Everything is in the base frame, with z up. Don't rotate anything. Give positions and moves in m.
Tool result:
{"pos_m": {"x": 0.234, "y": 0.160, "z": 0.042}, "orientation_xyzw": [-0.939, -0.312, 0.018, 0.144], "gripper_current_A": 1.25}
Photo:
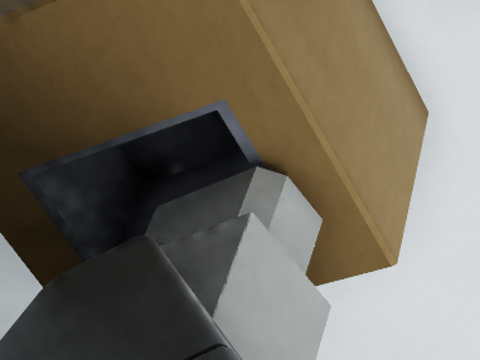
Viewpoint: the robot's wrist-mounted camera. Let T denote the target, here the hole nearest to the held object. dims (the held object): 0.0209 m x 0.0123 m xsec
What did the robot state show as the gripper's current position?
{"x": 0.234, "y": 0.160, "z": 0.042}

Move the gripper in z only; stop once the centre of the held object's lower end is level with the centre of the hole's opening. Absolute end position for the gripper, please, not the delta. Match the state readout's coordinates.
{"x": 0.234, "y": 0.160, "z": 0.041}
